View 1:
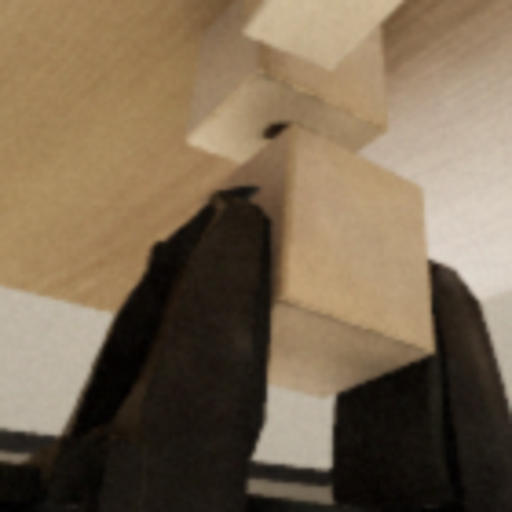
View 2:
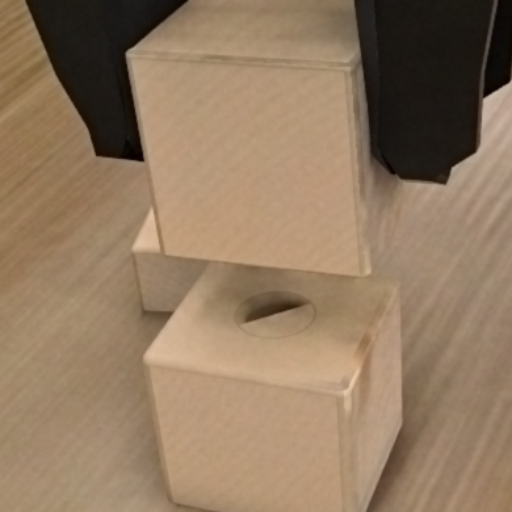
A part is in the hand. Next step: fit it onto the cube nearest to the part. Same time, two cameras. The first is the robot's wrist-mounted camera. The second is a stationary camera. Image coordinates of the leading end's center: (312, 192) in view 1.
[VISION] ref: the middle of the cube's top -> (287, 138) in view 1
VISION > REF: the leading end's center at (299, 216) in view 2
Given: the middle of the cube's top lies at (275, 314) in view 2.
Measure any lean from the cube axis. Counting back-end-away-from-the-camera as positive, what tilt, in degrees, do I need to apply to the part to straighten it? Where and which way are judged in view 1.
3 degrees
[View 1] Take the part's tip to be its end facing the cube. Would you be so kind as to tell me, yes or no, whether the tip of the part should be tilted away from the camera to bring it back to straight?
No
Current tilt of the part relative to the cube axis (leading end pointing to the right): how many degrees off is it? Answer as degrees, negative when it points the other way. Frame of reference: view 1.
+1
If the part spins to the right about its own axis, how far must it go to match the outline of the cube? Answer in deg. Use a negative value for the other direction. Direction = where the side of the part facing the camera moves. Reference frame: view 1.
-1
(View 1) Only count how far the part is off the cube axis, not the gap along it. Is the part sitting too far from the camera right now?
No
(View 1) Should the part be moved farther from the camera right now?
Yes
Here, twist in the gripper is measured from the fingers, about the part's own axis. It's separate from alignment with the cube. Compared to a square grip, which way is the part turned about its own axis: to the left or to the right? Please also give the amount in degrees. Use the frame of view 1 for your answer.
Right, 2 degrees
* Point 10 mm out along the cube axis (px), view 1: (284, 181)
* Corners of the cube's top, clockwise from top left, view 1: (180, 144), (260, 71), (394, 131), (307, 190)
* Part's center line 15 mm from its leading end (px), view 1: (309, 268)
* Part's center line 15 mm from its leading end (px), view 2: (288, 119)
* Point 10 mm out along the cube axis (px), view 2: (270, 257)
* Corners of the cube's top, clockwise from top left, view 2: (215, 248), (404, 274), (346, 391), (136, 356)
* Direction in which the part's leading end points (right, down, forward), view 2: [0.08, 0.81, 0.58]
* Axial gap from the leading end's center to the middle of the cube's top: 0.0139 m
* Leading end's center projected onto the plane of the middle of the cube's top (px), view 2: (305, 296)
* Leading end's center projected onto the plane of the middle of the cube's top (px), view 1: (314, 130)
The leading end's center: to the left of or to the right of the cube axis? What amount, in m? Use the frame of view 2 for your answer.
Right, 0.0046 m
